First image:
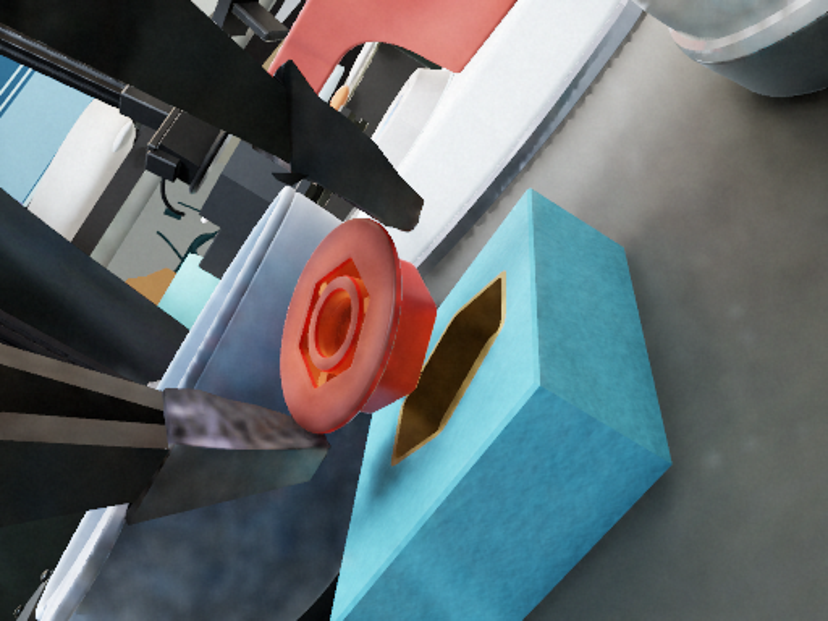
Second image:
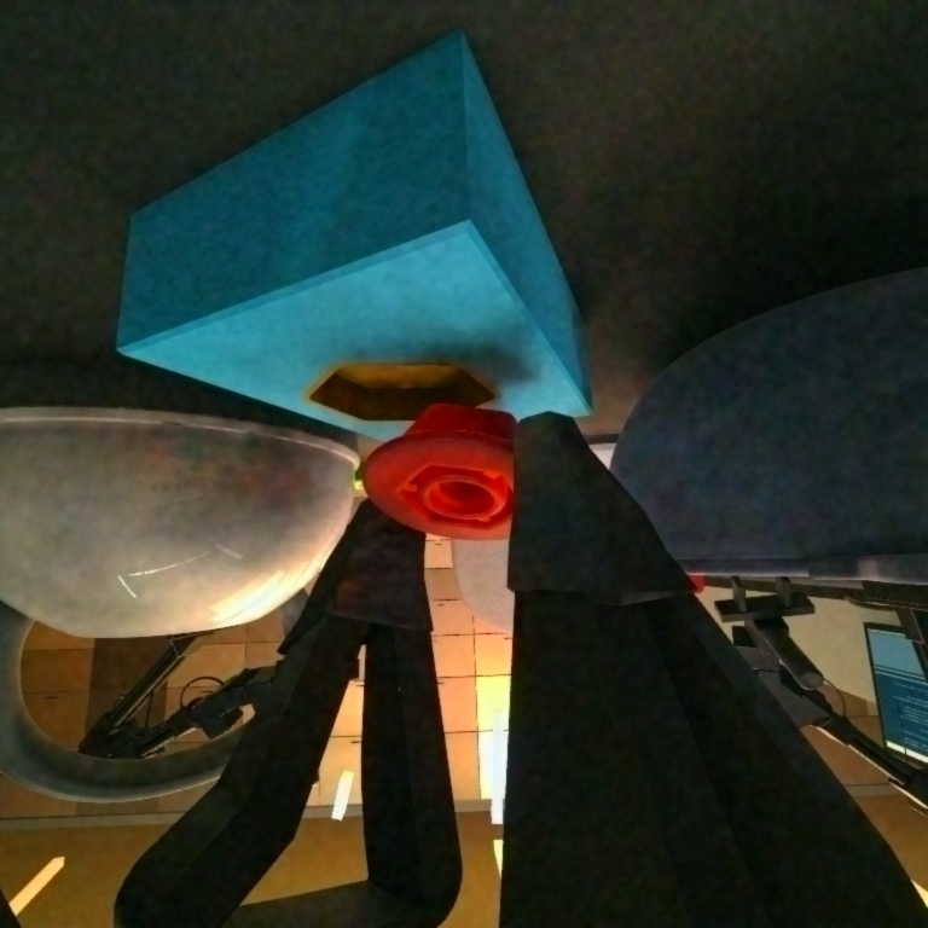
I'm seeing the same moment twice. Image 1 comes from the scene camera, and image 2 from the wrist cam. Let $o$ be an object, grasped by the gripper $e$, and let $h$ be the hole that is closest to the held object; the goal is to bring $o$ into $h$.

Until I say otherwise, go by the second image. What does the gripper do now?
Swing the object's back end 10° right and 23° away from the camera, pivoting on its leading end. Move the object 12.0 mm left and 7.4 mm toward the camera. Then push it straight in.
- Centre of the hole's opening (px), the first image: (448, 367)
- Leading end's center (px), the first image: (392, 338)
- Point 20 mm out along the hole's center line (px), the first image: (342, 305)
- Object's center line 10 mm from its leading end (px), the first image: (343, 325)
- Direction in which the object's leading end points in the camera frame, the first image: [0.82, 0.23, 0.53]
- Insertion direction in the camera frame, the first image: [0.84, 0.50, 0.19]
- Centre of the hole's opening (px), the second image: (403, 398)
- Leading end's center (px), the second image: (468, 446)
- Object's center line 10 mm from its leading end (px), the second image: (462, 489)
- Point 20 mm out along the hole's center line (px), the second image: (405, 507)
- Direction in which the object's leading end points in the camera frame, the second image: [0.11, -0.82, 0.56]
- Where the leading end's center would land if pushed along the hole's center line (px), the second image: (466, 409)
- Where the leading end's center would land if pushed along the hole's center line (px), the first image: (429, 360)
